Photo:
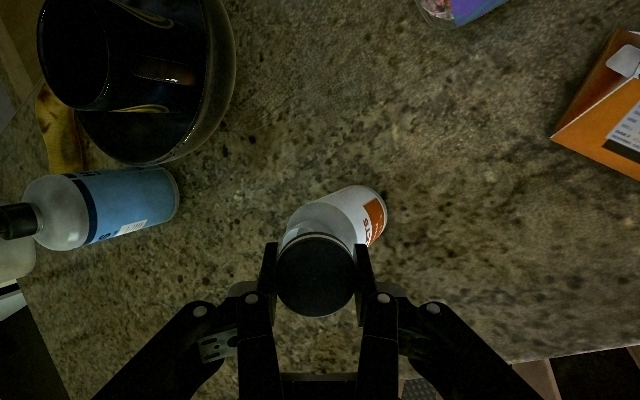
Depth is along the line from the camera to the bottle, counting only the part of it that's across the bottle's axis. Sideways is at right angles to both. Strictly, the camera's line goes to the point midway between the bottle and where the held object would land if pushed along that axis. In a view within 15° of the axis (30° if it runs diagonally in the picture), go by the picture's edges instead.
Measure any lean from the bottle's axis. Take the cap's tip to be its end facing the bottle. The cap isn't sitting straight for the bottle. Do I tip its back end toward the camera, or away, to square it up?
Away

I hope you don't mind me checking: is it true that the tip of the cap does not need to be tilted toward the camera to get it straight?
No

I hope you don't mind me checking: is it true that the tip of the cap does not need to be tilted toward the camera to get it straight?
No

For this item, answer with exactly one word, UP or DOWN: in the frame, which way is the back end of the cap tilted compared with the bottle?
DOWN

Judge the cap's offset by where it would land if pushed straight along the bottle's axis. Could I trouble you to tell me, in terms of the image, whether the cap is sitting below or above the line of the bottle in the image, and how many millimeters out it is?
Below, 11.3 mm

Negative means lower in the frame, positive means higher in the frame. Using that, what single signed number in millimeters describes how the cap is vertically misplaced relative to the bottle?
-11.3 mm

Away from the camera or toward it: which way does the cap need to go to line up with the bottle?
away
